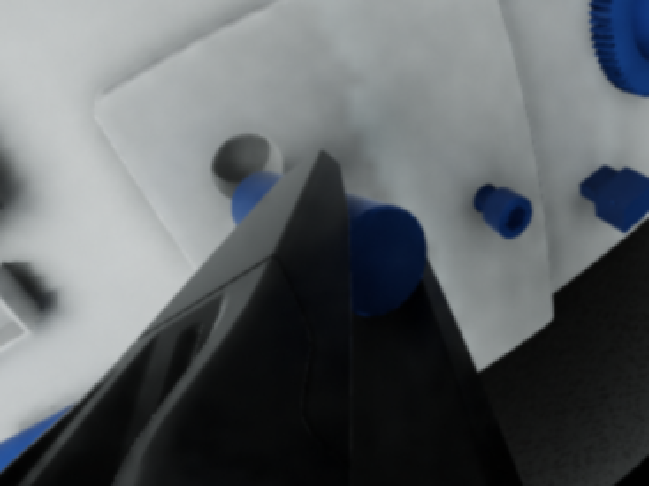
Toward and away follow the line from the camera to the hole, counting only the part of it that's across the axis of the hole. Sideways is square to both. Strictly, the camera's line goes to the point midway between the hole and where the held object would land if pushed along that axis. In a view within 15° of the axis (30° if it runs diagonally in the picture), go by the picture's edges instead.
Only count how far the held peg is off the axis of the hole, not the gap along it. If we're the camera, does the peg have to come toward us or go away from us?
toward us
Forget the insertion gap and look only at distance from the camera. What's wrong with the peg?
Too far from the camera.
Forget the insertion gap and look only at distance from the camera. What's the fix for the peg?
Move it toward the camera.
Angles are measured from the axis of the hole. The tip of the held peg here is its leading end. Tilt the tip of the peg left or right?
Right
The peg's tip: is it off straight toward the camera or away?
Away, by 7°.
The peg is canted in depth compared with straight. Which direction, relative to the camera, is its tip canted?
Away from the camera
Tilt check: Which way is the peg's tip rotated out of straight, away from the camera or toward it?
The tip is rotated 7° away from the camera.
